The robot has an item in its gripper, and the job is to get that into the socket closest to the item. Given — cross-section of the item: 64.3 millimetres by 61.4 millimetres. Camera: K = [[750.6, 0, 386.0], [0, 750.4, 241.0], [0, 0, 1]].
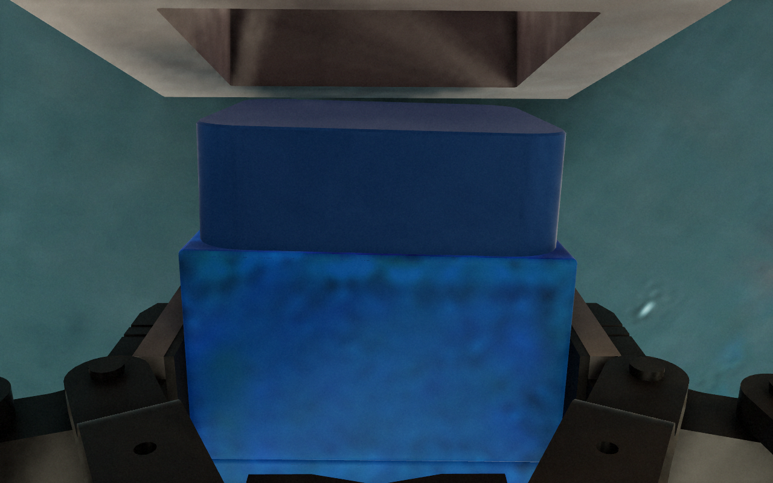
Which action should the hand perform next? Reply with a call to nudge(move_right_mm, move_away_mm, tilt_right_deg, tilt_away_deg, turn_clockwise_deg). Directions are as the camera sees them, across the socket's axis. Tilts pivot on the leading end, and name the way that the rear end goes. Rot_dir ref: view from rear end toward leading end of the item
nudge(-0.8, -4.5, 1, -13, 1)

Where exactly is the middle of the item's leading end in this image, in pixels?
[381, 111]

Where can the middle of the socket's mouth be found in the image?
[376, 56]

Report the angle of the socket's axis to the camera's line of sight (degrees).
78

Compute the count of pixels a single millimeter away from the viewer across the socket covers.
1.2

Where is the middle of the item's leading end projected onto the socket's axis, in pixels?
[376, 107]

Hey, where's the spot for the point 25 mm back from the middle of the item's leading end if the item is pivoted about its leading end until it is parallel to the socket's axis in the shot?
[381, 240]

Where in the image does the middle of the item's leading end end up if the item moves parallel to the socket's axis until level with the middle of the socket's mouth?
[381, 61]
